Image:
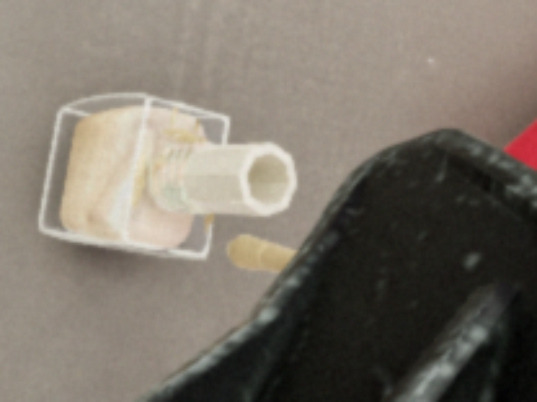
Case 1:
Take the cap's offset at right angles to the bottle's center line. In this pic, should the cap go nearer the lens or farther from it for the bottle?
Farther
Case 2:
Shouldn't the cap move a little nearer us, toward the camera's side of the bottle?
No
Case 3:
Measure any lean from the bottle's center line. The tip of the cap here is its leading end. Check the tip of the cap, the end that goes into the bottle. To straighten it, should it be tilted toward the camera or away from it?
Toward the camera
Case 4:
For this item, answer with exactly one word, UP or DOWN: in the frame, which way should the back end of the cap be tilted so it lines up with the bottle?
UP
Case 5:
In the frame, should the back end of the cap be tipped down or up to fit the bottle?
up
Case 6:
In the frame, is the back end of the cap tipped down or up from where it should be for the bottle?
down
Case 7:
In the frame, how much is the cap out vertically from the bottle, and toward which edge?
10 mm, toward the bottom edge
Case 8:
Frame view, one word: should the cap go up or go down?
up
